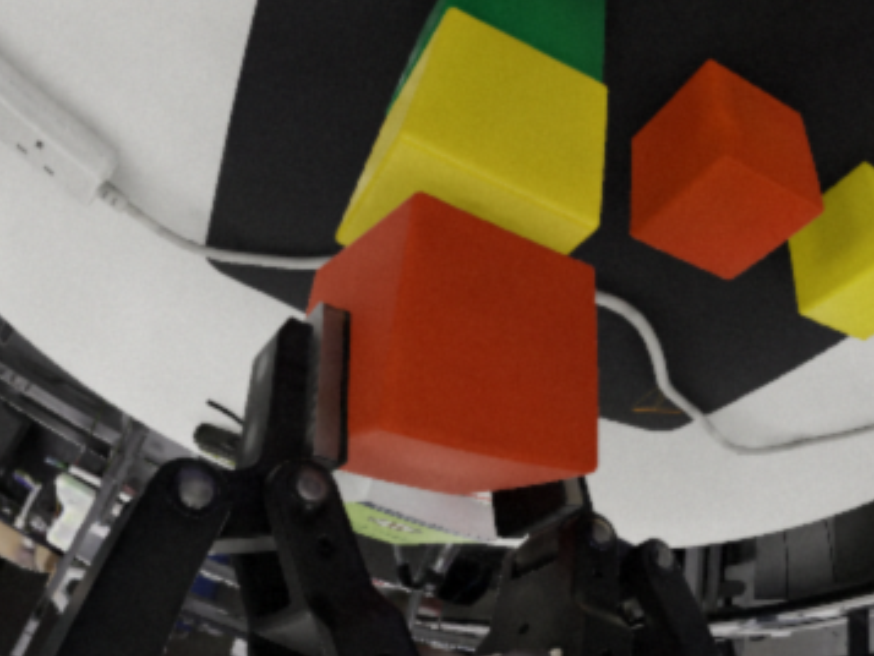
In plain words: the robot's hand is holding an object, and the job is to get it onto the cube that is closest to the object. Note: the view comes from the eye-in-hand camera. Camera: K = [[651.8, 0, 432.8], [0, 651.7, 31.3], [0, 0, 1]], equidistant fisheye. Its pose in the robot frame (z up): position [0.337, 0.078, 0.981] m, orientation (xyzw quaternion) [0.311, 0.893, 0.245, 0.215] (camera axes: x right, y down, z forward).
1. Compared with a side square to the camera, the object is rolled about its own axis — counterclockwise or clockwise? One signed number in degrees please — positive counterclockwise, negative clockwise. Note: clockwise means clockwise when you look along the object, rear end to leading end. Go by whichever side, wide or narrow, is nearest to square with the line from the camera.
-32
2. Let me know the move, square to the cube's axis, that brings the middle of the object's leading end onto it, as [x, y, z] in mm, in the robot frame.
[-4.8, -4.8, 0.0]
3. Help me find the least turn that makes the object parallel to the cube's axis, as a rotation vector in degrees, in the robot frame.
[8, 2, 0]
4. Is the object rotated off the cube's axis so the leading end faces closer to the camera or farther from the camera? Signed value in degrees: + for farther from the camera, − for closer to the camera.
-4
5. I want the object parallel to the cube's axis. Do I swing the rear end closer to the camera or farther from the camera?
Closer
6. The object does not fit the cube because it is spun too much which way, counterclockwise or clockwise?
clockwise
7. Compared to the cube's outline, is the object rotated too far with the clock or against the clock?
with
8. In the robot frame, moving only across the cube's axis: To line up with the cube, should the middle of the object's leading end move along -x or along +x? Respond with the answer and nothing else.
-x
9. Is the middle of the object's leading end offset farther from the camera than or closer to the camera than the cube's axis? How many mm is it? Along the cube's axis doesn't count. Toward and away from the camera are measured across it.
Farther, 6.7 mm
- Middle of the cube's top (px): x=455, y=239
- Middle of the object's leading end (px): x=450, y=269
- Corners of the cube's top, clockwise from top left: x=398, y=133, x=602, y=228, x=498, y=315, x=332, y=242
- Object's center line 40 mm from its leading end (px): x=431, y=428
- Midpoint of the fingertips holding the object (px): x=423, y=354
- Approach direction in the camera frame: [0.23, -0.57, 0.79]
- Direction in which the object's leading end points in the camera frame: [0.11, -0.65, 0.75]
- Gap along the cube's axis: 4.5 mm
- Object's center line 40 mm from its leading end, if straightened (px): x=408, y=420
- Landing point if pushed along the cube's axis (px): x=454, y=254
